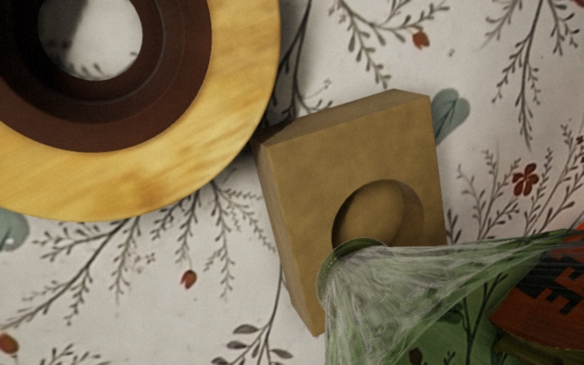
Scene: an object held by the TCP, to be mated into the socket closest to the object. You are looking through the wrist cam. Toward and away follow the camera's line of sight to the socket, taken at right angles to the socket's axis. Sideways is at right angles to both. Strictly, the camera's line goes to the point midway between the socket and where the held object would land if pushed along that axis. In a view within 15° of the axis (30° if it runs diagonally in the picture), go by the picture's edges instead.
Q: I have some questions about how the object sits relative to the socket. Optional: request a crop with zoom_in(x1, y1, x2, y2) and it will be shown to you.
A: zoom_in(170, 20, 510, 360)
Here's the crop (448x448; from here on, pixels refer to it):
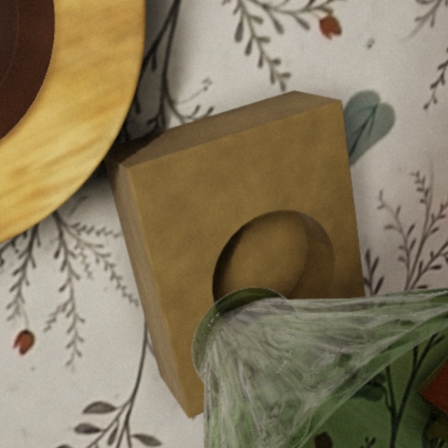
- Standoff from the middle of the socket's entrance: 5.3 mm
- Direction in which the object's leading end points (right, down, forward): [-0.33, -0.27, 0.91]
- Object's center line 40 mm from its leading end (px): (333, 429)
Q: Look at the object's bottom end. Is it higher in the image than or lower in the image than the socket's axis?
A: Lower
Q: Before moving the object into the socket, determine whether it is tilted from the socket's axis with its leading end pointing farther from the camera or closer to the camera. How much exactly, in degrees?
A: 0 deg
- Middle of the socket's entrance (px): (275, 276)
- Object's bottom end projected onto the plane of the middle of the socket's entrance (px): (235, 331)
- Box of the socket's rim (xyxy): [212, 210, 334, 338]
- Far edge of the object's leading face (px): (280, 369)
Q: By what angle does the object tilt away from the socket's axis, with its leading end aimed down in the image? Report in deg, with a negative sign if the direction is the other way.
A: 0
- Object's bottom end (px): (244, 340)
